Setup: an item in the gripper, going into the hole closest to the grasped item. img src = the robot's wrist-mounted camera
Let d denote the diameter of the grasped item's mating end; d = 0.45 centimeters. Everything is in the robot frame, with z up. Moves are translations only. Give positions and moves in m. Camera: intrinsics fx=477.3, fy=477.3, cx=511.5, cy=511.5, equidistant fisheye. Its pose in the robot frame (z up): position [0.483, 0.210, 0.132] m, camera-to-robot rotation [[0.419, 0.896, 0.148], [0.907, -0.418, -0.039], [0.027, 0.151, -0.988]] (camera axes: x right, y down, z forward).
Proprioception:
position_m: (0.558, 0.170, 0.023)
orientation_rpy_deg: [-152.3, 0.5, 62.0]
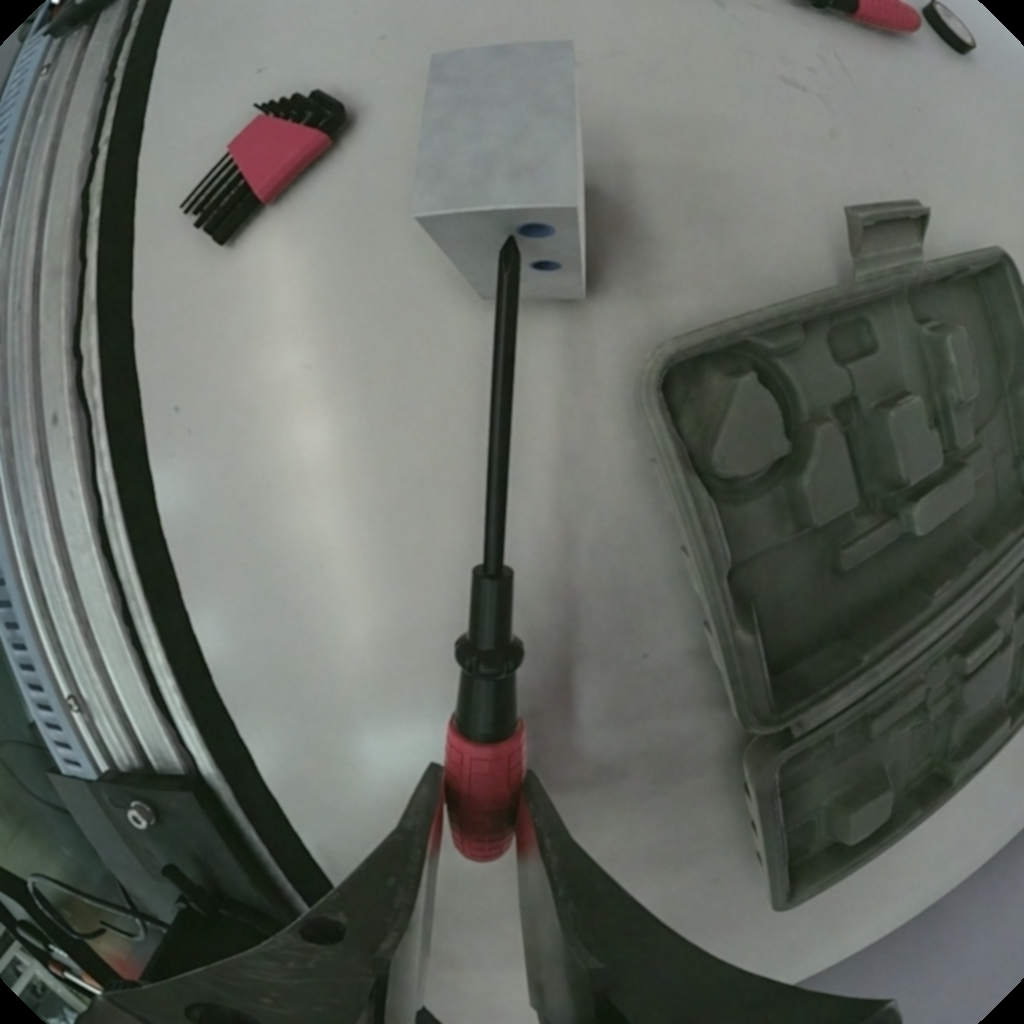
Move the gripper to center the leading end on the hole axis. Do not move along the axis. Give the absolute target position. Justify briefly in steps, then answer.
Now at (0.558, 0.170, 0.023)
Move by (0.002, 0.004, 0.002)
x: 0.558 + 0.002 = 0.560
y: 0.170 + 0.004 = 0.174
z: 0.023 + 0.002 = 0.025
Final answer: (0.560, 0.174, 0.025)
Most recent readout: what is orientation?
[-152.3, 0.5, 62.0]
